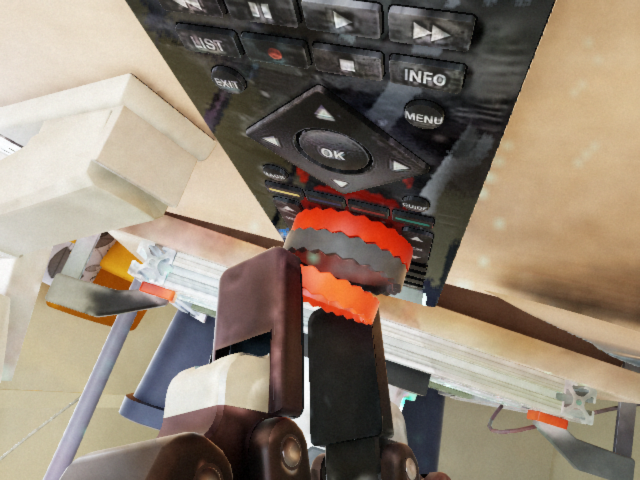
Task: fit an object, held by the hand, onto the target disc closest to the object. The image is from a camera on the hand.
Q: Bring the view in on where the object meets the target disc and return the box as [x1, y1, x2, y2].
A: [260, 140, 530, 410]
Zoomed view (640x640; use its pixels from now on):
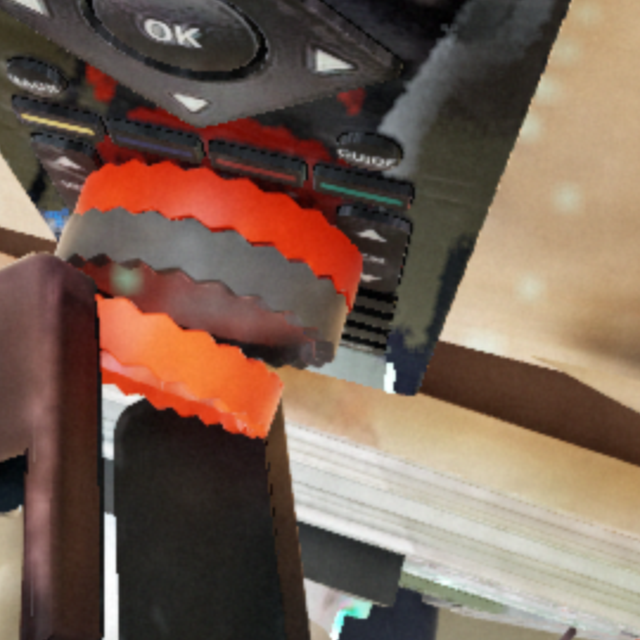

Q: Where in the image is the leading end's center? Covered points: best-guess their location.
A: (146, 329)

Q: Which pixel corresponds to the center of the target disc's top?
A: (188, 319)

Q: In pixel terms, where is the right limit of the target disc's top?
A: (332, 365)

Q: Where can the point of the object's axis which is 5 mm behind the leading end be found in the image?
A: (129, 371)

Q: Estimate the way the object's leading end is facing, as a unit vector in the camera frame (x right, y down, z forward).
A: [0.37, -0.91, 0.21]

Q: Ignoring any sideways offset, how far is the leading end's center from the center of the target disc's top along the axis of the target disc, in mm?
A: 2.3 mm

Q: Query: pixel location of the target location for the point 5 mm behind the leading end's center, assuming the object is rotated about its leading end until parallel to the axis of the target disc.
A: (132, 371)

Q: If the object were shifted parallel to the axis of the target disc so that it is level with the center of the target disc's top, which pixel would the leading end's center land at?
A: (152, 310)

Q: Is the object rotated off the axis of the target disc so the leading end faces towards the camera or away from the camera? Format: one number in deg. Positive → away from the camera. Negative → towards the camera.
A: -4

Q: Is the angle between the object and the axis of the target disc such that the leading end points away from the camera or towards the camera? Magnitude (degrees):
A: Towards, 4 degrees

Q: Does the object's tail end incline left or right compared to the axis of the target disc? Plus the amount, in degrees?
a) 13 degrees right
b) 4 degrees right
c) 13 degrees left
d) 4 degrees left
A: d
